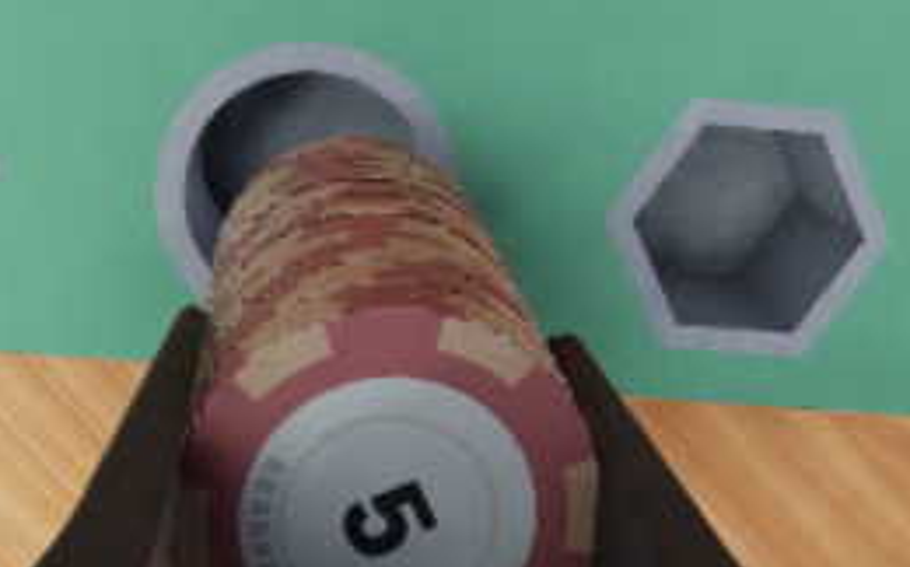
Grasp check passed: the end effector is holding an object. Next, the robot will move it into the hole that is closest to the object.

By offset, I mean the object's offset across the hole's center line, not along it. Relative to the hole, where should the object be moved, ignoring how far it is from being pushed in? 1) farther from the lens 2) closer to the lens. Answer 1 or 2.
2

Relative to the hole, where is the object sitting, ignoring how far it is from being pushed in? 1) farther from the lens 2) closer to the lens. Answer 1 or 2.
1

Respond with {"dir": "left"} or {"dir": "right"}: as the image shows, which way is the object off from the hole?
{"dir": "right"}

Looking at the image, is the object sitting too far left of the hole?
No
